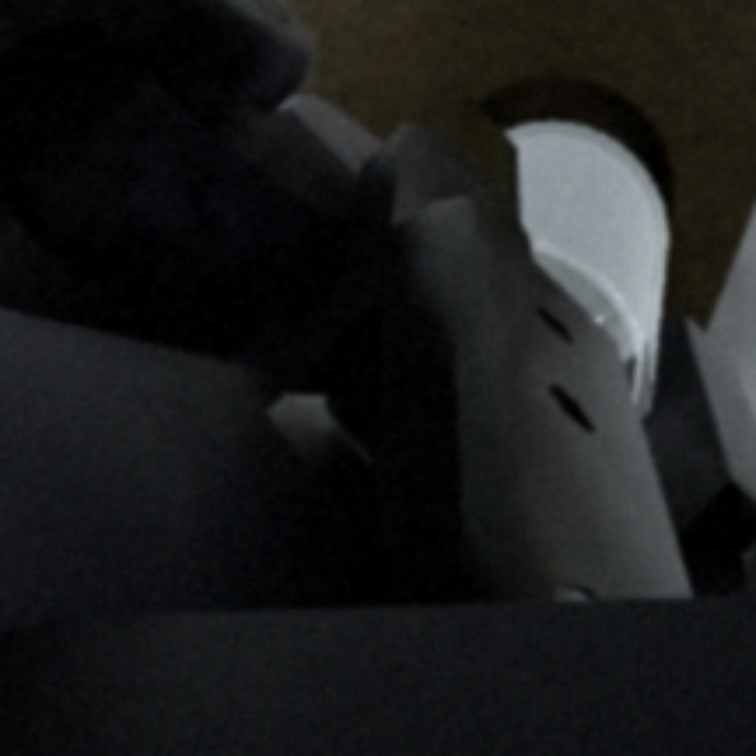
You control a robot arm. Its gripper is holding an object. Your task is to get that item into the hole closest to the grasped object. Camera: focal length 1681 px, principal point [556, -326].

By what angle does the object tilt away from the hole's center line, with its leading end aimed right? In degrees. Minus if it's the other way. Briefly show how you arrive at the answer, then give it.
Leading end at [556, 228]
10 mm back along its center line: [543, 269]
If it were straight, that would be at [557, 255]
The difference has a component of 13.5 px left
At about 10.79 px/mm, that's 13.5 / 10.79 = 1.3 mm
Its tail end leans asin(1.3 / 10) = 7° that way, so its leading end points right
Final answer: 7

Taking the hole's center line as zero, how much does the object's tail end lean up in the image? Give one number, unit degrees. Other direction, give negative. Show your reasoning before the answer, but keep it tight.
Leading end at [556, 228]
10 mm back along its center line: [543, 269]
If it were straight, that would be at [557, 255]
The difference has a component of 14.3 px down in the image
At about 11.05 px/mm, that's 14.3 / 11.05 = 1.3 mm
Its tail end leans asin(1.3 / 10) = 7° that way, so its leading end points up in the image
Final answer: -7
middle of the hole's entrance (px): [555, 196]
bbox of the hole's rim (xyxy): [435, 75, 674, 319]
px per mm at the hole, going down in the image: 9.5
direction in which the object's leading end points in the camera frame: [0.12, -0.05, 0.99]

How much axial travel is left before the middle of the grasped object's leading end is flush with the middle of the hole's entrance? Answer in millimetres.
Unclear from nearly end-on: probably 10 to 30 mm. A side view would help.
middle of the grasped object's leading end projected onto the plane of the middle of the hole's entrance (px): [556, 193]
